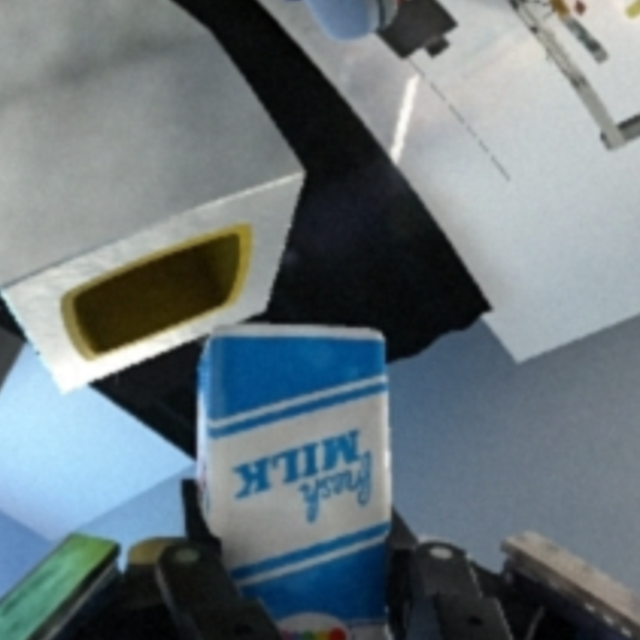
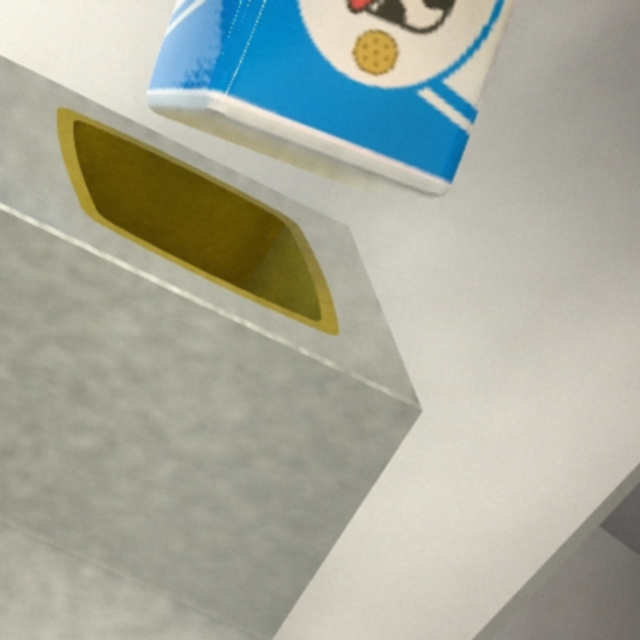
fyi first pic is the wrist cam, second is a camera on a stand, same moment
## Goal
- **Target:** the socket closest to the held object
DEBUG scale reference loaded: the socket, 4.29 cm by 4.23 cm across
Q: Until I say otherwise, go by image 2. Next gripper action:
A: Tilt the held object's tail end 12 degrees right and 20 degrees towards the camera, pivoting on its leading end. Move the held object 7.1 mm left and 21.1 mm away from the camera. Then guide it straight in.
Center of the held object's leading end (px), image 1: (282, 346)
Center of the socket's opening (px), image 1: (159, 298)
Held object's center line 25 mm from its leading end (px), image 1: (286, 449)
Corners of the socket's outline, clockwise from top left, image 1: (65, 295), (245, 225), (232, 302), (90, 360)
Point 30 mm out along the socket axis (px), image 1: (210, 407)
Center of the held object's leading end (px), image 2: (289, 154)
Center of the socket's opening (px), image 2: (195, 218)
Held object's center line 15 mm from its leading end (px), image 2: (323, 60)
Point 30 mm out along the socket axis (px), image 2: (293, 60)
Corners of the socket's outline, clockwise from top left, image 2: (65, 109), (290, 220), (332, 333), (92, 217)
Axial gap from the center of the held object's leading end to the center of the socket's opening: 22.8 mm
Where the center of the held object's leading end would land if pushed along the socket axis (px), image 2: (212, 278)
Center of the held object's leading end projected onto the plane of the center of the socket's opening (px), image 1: (242, 267)
